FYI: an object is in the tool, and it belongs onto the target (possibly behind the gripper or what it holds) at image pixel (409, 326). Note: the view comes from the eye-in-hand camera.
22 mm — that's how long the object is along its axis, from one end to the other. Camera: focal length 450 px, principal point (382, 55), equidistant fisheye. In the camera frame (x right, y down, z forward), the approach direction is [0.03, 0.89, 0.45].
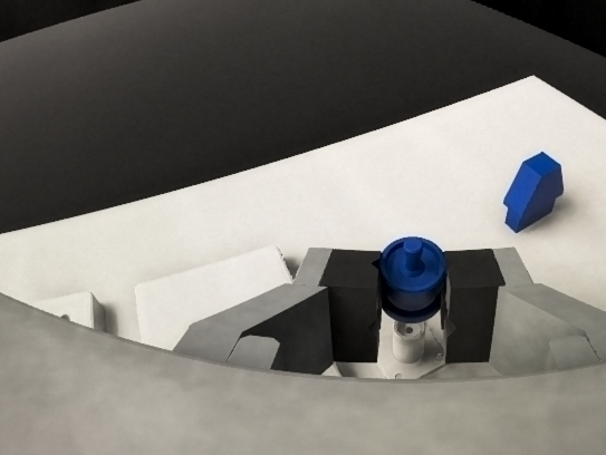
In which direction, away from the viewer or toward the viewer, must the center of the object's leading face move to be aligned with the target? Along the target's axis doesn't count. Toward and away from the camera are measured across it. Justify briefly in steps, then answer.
Bottom at (411, 295), target at (409, 326)
Gap along the axis ≈ 17.9 mm
Pushed straight on, it lands at (409, 332)
Its miss has a component of 5.8 px toward the viewer
Scale that way ≈ 3.34 px/mm
Offset = 5.8 / 3.34 = 1.7 mm
So: away
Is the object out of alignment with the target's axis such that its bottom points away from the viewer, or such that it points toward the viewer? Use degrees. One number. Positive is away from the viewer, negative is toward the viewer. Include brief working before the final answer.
If it were straight, the object would be seen about 33° from end-on
It's seen about 26° from end-on
Its top leans 33 - 26 = 7° toward the viewer, so its bottom points away from the viewer
So: +7
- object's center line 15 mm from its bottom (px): (412, 262)
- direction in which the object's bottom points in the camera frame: [0.03, 0.84, 0.55]
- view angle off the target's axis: 29 degrees
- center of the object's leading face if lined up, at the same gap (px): (410, 289)
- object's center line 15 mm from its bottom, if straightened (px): (412, 255)
